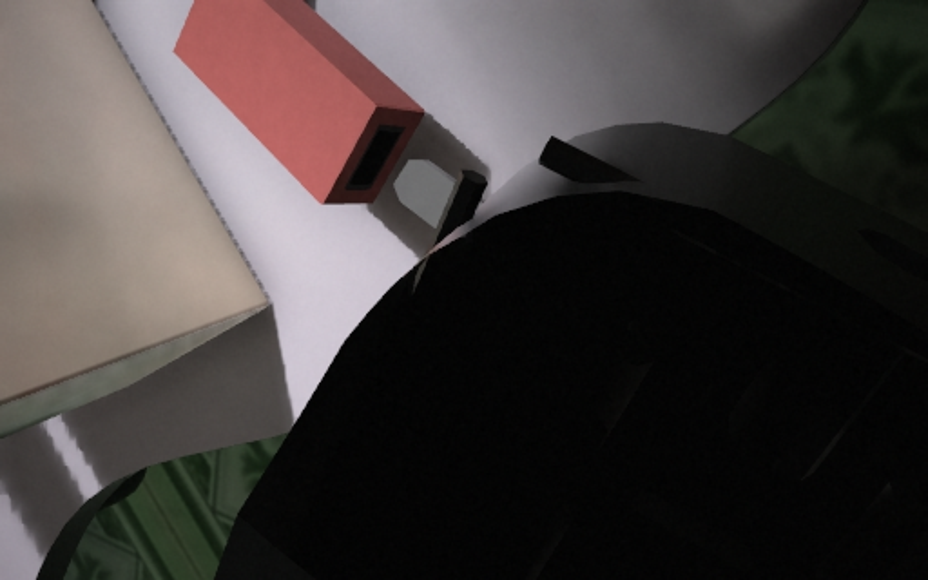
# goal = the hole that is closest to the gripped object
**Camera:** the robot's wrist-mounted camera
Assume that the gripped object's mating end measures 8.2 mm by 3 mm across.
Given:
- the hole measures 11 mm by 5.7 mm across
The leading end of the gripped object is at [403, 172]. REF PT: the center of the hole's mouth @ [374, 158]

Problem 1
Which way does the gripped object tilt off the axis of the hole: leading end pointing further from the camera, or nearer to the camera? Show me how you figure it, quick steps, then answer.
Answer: Leading end at [403, 172]
10 mm back along its center line: [447, 205]
If it were straight, that would be at [442, 209]
The difference has a component of 1.9 px further from the camera
At about 2.79 px/mm, that's 1.9 / 2.79 = 0.7 mm
Its tail end leans asin(0.7 / 10) = 4° that way, so its leading end points nearer to the camera
Answer: nearer
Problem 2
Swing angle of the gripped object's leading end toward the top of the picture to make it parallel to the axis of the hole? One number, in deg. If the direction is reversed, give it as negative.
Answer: 6
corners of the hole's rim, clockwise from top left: [378, 130], [400, 132], [370, 184], [348, 184]
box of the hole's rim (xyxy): [348, 130, 400, 184]
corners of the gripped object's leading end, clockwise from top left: [408, 154], [415, 155], [397, 189], [390, 189]
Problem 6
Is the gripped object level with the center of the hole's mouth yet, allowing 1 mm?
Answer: no
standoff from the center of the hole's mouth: 5.9 mm
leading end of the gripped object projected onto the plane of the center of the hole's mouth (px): [380, 150]
